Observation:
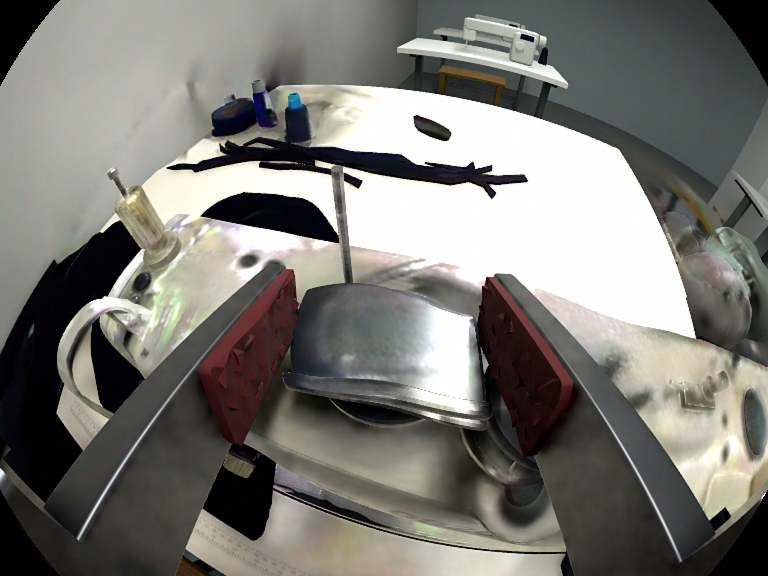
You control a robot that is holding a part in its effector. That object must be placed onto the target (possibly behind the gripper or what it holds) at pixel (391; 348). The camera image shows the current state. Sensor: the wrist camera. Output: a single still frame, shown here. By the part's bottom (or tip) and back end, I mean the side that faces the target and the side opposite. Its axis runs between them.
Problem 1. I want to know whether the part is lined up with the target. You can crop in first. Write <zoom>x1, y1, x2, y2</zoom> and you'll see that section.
<zoom>220, 170, 530, 480</zoom>
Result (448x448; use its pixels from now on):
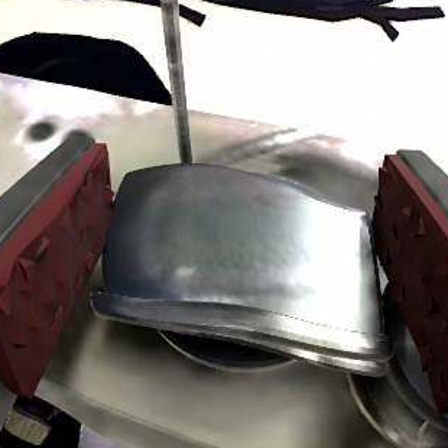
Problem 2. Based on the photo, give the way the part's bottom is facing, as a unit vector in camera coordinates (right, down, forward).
[-0.01, 0.56, 0.83]
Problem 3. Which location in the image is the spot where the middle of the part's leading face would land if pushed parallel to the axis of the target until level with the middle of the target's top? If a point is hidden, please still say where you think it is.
x=245, y=267
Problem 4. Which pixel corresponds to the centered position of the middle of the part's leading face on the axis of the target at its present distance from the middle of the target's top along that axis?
x=248, y=247
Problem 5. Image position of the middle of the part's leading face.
x=246, y=257
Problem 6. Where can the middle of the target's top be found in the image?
x=247, y=258
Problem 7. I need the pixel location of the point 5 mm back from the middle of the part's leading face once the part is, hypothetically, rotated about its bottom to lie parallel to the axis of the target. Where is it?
x=247, y=245
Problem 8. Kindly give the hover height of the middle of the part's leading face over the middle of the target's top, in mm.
4.8 mm
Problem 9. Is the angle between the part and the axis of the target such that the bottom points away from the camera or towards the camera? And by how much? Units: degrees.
away, 1°
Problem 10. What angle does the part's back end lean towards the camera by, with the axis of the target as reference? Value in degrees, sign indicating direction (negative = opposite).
1
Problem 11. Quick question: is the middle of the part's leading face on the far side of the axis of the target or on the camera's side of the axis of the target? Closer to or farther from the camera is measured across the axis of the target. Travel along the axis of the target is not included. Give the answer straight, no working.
camera's side
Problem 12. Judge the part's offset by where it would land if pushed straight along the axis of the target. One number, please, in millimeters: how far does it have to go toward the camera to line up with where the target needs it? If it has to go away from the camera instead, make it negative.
-1.8 mm
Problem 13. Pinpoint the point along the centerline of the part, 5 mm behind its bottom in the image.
x=247, y=245
